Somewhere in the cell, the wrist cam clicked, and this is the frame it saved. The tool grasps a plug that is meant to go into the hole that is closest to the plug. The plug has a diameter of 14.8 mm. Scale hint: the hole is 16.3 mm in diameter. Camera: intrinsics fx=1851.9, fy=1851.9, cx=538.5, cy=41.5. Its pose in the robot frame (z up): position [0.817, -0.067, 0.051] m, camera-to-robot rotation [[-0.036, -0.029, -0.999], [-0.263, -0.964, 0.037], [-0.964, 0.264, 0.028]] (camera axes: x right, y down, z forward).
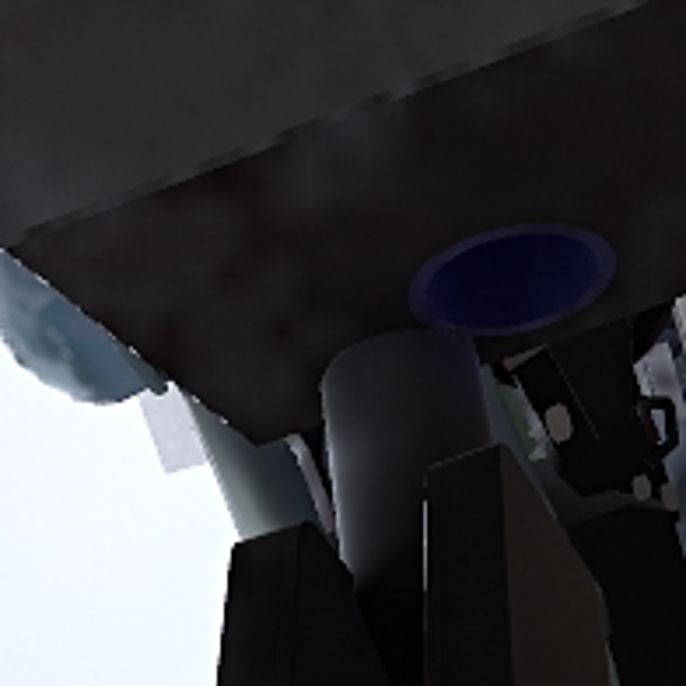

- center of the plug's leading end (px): [399, 354]
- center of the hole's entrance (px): [512, 282]
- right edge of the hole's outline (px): [599, 264]
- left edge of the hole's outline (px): [425, 300]
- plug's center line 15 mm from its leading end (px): [423, 506]
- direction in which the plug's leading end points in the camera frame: [-0.18, -0.78, 0.60]
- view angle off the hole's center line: 60 degrees
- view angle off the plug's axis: 62 degrees
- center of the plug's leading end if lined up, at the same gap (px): [519, 313]
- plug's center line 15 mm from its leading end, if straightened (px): [425, 506]
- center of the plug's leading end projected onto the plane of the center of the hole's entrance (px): [393, 323]

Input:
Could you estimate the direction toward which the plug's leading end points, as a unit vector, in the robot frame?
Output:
[-0.57, 0.82, -0.01]

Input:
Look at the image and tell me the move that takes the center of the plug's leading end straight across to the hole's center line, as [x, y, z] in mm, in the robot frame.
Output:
[1.3, 0.9, -11.8]

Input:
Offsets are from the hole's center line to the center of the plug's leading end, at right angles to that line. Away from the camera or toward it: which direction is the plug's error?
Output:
Away from the camera.

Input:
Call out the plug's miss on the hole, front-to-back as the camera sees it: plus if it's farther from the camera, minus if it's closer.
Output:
+3.0 mm

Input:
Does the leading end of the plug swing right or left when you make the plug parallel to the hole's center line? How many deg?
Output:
left, 1 degree
